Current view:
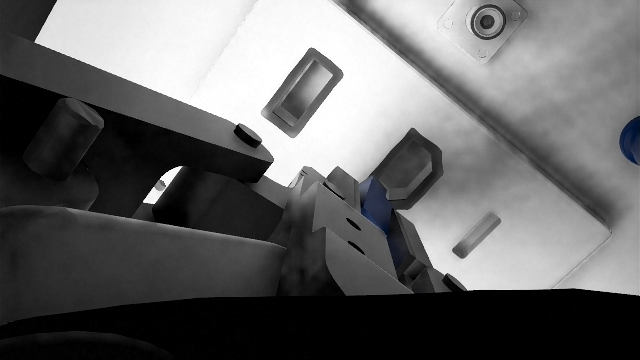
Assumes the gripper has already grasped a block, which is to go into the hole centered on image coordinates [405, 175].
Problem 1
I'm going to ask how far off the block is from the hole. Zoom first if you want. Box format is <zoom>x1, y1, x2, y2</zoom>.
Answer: <zoom>240, 70, 500, 330</zoom>
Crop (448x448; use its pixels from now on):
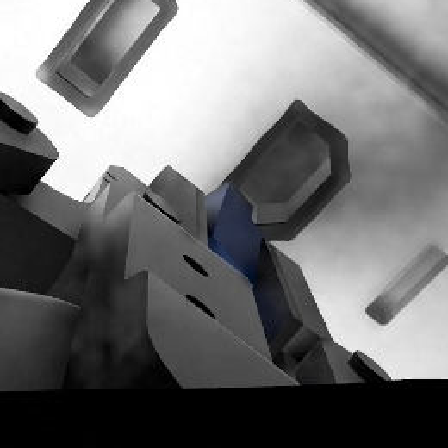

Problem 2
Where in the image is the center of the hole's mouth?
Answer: [284, 181]

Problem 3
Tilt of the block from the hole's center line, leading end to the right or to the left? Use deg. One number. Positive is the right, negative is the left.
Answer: +2

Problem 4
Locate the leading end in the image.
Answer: [205, 223]

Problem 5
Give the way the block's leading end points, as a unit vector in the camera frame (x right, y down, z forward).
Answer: [0.20, -0.40, 0.89]

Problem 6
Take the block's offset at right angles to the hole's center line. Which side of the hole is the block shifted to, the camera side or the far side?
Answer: The far side, 7 mm.

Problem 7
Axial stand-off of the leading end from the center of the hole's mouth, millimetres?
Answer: 6 mm

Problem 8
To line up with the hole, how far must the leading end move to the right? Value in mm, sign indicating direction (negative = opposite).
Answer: +11
